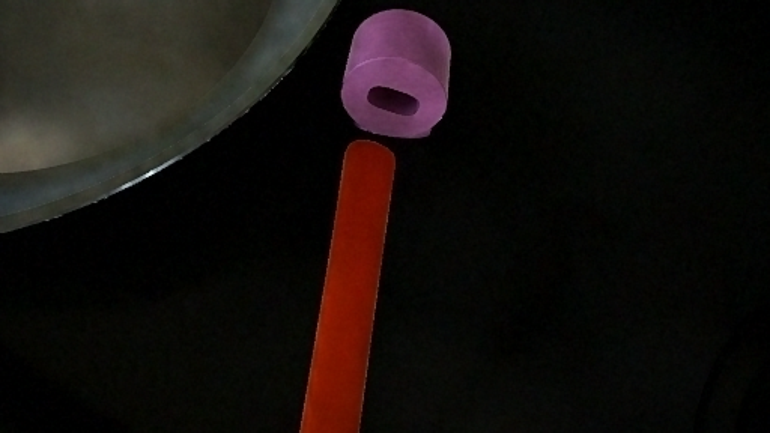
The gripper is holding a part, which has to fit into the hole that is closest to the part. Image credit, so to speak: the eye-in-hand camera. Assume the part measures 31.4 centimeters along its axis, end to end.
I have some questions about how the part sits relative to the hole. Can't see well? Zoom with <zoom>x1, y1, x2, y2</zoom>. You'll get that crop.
<zoom>280, 50, 530, 300</zoom>
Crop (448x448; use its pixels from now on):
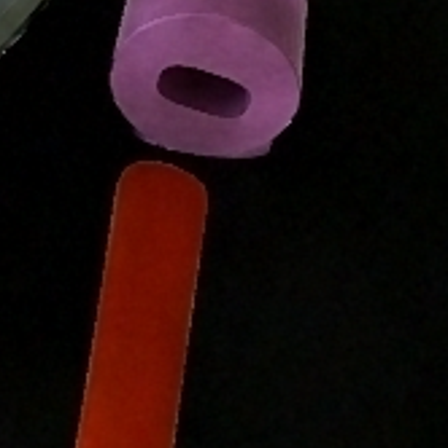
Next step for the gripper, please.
Shift the part 5 mm to the right and 7 mm toward the viewer. Then guide it straight in.
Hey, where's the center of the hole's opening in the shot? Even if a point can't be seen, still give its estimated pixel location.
(204, 92)
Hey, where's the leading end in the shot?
(165, 170)
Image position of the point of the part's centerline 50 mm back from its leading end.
(127, 421)
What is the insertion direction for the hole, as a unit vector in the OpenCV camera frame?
[0.12, -0.84, 0.54]
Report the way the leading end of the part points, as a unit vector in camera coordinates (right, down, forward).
[0.10, -0.85, 0.52]
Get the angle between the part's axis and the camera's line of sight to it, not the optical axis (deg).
51°
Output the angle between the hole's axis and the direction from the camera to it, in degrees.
45°
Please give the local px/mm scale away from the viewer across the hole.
3.9
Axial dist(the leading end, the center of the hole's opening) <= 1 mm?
no
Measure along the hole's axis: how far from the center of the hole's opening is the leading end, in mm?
14 mm
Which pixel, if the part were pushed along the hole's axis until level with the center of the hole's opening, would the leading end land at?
(175, 114)
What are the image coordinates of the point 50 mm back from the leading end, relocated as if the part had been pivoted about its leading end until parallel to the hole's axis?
(122, 419)
